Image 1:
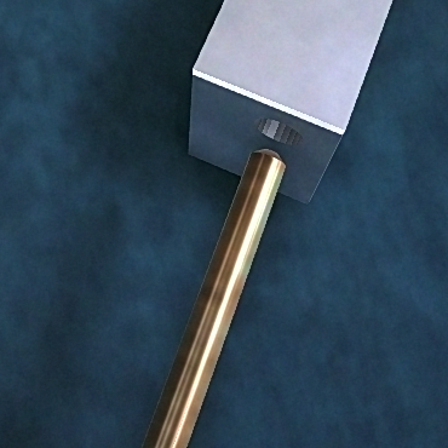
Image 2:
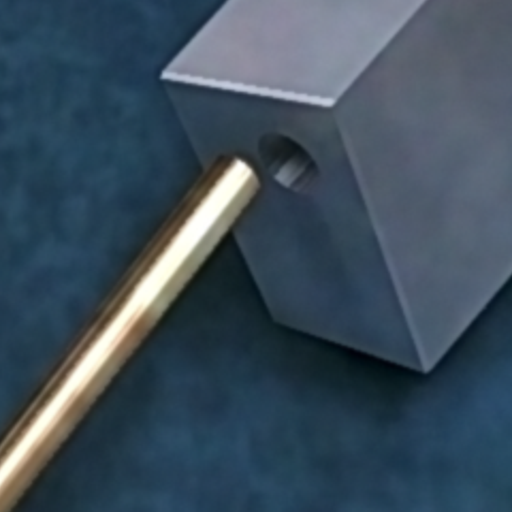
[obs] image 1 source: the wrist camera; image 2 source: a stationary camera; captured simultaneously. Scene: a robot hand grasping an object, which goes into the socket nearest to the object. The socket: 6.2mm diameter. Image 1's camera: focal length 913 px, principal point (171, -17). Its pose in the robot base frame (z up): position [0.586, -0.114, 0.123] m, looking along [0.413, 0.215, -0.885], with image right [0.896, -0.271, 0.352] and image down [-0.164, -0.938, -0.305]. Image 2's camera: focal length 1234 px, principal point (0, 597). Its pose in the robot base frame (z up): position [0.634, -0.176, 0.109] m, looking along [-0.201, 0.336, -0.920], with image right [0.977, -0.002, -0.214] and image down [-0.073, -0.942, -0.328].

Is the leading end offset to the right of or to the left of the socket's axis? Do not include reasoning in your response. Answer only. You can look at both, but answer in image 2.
Left

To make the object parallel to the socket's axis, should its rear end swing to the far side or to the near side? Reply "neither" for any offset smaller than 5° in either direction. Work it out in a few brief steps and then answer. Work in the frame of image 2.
Leading end at (244, 165)
20 mm back along its center line: (89, 365)
If it were straight, that would be at (76, 352)
The difference has a component of 1.5 px to the far side
At about 3.99 px/mm, that's 1.5 / 3.99 = 0.4 mm
Its rear end leans asin(0.4 / 20) = 1° that way, so its leading end points to the near side
So: neither

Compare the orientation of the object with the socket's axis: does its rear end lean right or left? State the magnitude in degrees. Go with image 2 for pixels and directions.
Right, 4°

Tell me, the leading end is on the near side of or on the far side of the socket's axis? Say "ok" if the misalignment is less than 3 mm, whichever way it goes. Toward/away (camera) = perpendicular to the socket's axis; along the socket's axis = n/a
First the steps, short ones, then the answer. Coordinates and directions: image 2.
Image 2: leading end at (244, 165), socket at (289, 164)
Image 1: leading end at (270, 152), socket at (278, 131)
Let g be the gap along the axis, d the offset away from image 2's camera, and s the offset to the right in image 2
s ≈ -2.5 mm
In image 2 it looks 2.2 mm out along the axis: 0.87 g + 0.49 d + 0.01 s = 2.2
In image 1 it looks 0.0 mm across the axis (right is positive): -0.73 d + 0.68 s = 0.0
Solving: g = 3.9 mm, d = -2.3 mm
So: ok
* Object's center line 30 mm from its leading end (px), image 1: (172, 423)
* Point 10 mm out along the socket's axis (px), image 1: (248, 208)
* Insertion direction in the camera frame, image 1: [0.40, -0.80, 0.44]
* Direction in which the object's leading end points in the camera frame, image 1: [0.37, -0.84, 0.39]
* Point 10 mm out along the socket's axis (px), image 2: (209, 253)
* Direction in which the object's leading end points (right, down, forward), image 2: [0.61, -0.79, 0.09]
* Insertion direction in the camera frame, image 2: [0.66, -0.75, 0.11]
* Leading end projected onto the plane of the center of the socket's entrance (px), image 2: (276, 129)
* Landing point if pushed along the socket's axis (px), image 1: (282, 122)
